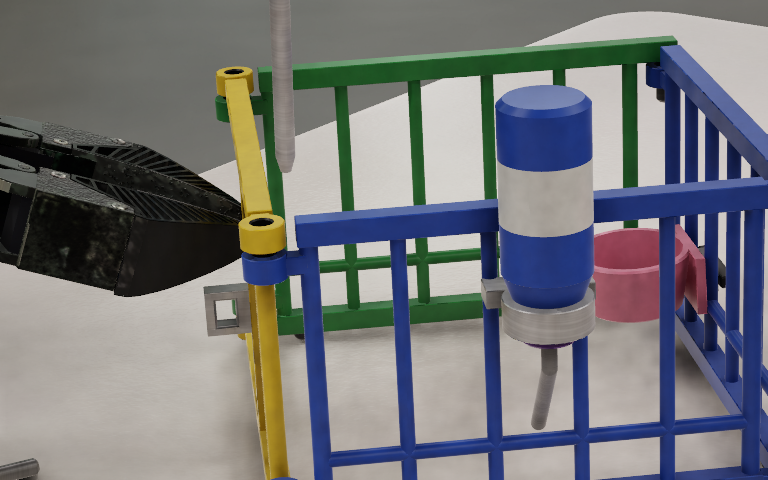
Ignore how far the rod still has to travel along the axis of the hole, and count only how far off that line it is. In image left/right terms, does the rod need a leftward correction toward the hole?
Yes

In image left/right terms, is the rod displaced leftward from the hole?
No

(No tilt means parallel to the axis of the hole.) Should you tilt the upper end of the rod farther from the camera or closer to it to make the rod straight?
farther
